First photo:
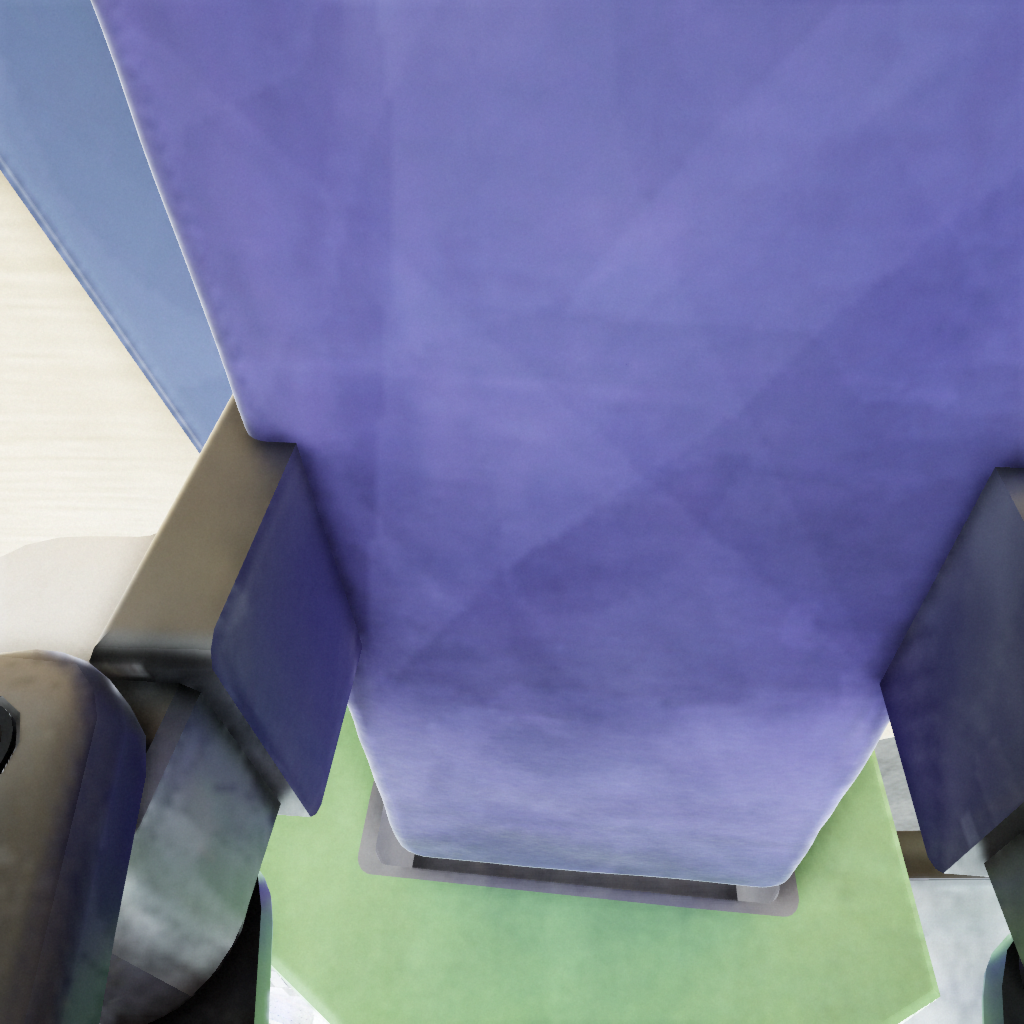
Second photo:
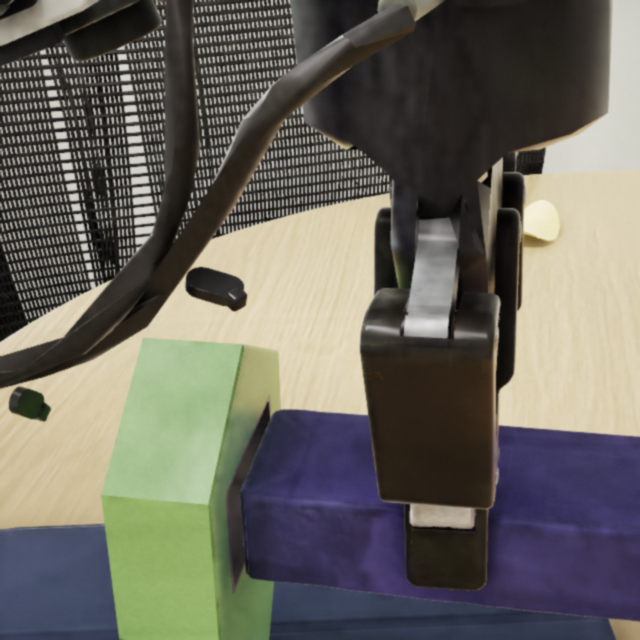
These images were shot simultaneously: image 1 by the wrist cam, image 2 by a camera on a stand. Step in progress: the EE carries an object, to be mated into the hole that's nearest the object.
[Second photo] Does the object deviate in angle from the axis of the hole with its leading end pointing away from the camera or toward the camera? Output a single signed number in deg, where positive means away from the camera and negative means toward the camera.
+1

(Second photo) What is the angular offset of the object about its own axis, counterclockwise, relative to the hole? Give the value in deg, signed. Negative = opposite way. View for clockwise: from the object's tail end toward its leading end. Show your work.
Across its leading end, its midline runs from [254, 448] to [259, 528]
Matched to the hole, that would run from [255, 448] to [259, 528]
So it's rolled about 0°
Final answer: 0

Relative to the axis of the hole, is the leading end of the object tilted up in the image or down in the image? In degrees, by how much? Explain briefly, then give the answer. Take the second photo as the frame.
Leading end at [257, 489]
50 mm back along its center line: [423, 504]
If it were straight, that would be at [423, 503]
The difference has a component of 0.9 px down in the image
At about 3.46 px/mm, that's 0.9 / 3.46 = 0.3 mm
Its tail end leans asin(0.3 / 50) = 0° that way
Final answer: 0 degrees

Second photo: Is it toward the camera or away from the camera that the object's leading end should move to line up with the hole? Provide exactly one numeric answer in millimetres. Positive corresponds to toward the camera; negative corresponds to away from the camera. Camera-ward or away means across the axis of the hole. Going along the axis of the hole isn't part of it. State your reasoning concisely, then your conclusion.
The second photo: leading end at [257, 489], hole at [252, 489]
The first photo: leading end at [589, 767], hole at [574, 762]
Let g be the gap along the axis, d the offset away from the second photo's camera, and s the offset downward in the second photo
s ≈ -0.1 mm
In the second photo it looks 1.4 mm out along the axis: 0.98 g + 0.21 d = 1.4
In the first photo it looks 2.1 mm across the axis (right is positive): -0.8 d + 0.6 s = 2.1
Solving: g = 2.0 mm, d = -2.7 mm
Final answer: -2.7
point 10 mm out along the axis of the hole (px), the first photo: [575, 727]
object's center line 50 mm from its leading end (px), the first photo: [609, 513]
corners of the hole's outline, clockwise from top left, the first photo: [418, 654], [748, 675], [782, 905], [368, 866]
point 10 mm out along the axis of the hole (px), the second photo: [284, 491]
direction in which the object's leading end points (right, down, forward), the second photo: [-0.98, -0.07, 0.18]
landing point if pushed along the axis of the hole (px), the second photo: [250, 488]
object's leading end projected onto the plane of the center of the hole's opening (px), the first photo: [589, 774]

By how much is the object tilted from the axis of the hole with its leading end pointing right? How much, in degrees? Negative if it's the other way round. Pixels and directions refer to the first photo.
-1

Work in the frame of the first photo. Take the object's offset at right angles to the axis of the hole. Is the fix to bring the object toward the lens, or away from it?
Away from the lens, 1.7 mm.

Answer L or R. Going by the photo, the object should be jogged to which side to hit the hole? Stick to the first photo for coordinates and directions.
L

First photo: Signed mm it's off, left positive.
-2.1 mm
